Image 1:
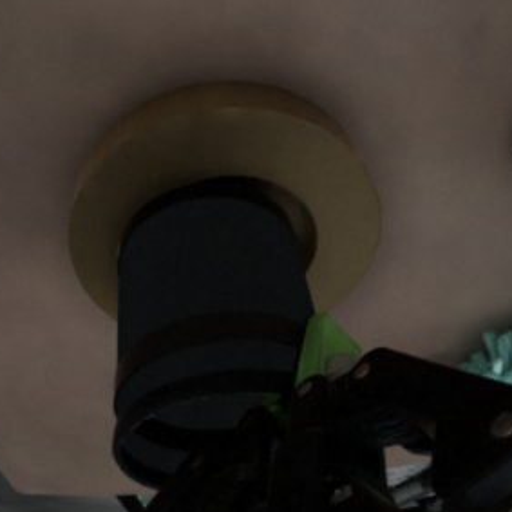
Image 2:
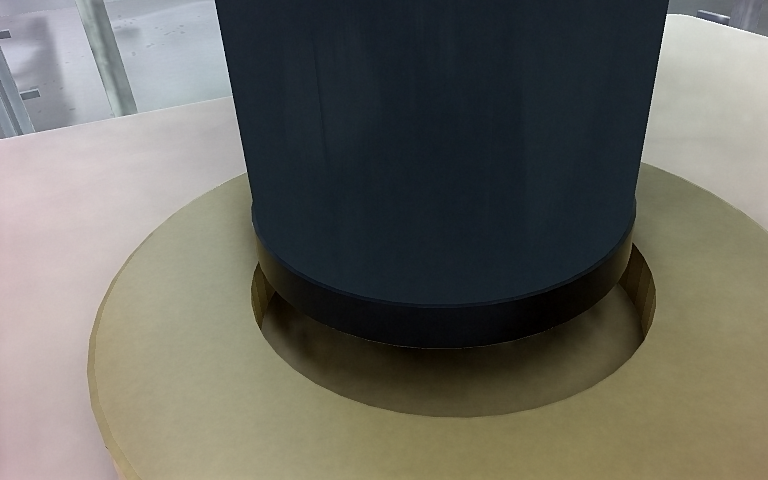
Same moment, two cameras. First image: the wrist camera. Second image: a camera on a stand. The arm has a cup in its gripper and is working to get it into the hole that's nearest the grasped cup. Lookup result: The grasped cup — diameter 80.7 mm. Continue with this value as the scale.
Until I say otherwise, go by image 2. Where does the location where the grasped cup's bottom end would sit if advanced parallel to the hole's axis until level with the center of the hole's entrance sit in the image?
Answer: (439, 240)
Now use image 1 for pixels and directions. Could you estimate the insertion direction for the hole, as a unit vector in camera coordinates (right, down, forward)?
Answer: [-0.10, -0.62, 0.78]
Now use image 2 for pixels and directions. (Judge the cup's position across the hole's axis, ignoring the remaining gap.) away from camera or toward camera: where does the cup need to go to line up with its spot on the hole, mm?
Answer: toward camera, 9.8 mm
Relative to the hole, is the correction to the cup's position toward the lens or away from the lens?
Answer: Toward the lens
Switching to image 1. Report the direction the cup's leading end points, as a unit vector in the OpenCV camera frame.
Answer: [-0.12, -0.63, 0.77]
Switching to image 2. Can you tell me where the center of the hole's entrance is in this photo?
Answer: (447, 265)
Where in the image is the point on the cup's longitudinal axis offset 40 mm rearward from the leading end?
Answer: (437, 47)
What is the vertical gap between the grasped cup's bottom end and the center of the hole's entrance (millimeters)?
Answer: 4.2 mm
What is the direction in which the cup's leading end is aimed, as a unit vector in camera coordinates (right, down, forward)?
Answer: [0.06, 0.82, 0.57]
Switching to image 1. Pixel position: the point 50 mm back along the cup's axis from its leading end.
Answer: (218, 342)
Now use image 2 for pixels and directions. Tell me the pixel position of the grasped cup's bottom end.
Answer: (439, 224)
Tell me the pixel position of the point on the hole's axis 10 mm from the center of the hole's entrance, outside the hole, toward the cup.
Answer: (447, 226)
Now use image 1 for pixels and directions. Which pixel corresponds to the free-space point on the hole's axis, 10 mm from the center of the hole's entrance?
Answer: (230, 266)
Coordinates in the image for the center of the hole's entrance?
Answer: (228, 251)
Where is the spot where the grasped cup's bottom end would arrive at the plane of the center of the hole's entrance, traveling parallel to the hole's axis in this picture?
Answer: (207, 247)
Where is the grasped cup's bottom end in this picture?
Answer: (207, 254)
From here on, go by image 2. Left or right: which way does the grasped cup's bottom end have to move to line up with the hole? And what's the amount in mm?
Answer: Right, 1.8 mm
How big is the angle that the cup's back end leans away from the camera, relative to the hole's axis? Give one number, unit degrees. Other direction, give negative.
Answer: -1.4
